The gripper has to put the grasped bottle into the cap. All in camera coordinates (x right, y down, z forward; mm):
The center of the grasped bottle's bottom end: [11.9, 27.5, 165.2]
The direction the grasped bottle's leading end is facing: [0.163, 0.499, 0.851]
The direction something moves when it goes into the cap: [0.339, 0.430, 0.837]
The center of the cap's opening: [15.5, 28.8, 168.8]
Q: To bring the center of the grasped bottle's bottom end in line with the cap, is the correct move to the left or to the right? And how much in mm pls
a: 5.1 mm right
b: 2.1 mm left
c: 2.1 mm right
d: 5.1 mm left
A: c
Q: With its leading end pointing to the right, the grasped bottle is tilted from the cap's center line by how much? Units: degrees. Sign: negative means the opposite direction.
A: -10
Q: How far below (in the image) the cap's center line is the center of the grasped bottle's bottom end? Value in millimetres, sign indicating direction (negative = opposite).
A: 0.5
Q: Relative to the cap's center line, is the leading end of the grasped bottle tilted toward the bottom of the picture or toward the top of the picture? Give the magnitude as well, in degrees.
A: down, 3°
